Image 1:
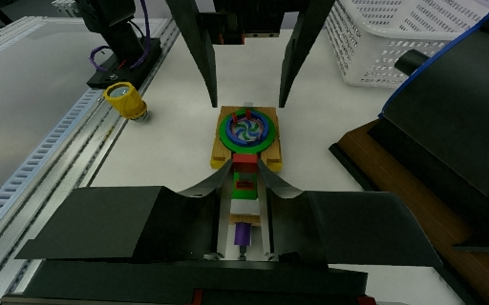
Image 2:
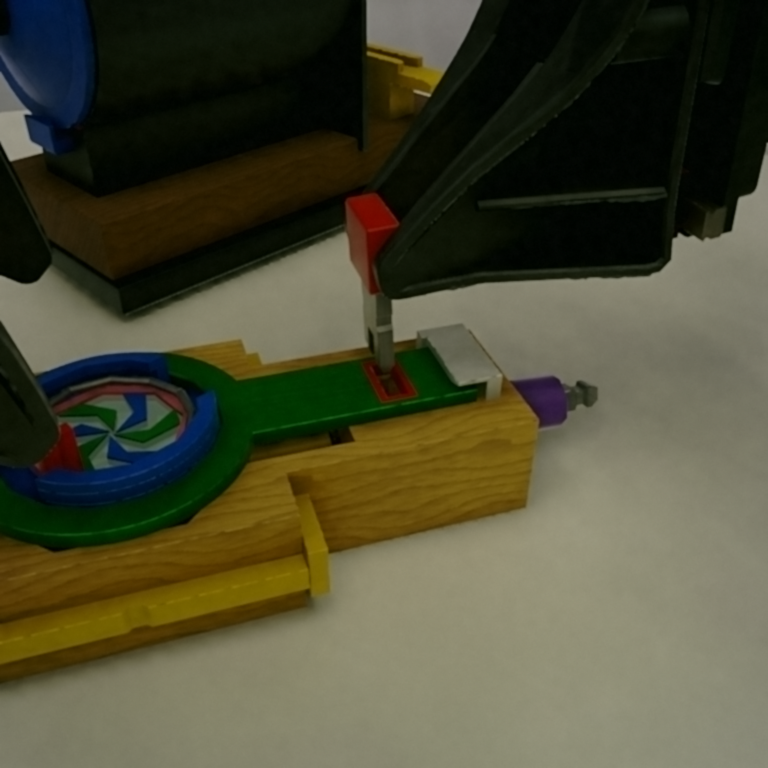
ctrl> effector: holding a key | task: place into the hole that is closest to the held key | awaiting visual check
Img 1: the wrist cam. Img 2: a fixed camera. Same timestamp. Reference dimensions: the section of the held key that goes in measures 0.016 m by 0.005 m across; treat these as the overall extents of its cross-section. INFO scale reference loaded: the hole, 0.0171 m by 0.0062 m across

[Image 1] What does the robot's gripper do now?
Swing the key's back end 3° closer to the camera, pivoting on its leading end. Move the key 1.9 mm left and 2.3 mm closer to the camera. Then push it straight in.
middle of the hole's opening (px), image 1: (244, 184)
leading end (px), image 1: (246, 181)
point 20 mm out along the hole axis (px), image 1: (244, 178)
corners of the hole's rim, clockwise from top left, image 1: (237, 182), (252, 182), (252, 187), (237, 187)
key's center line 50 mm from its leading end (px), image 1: (245, 159)
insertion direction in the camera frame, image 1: [0.01, 0.51, 0.86]
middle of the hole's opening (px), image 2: (388, 378)
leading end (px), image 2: (380, 361)
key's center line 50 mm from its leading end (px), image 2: (372, 217)
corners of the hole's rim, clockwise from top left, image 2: (370, 365), (389, 362), (407, 392), (387, 396)
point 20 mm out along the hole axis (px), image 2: (389, 325)
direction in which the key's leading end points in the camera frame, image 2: [0.04, 0.79, 0.61]
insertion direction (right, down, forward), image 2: [0.00, 0.81, 0.58]
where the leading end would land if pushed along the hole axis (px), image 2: (380, 377)
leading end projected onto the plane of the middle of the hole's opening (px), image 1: (246, 183)
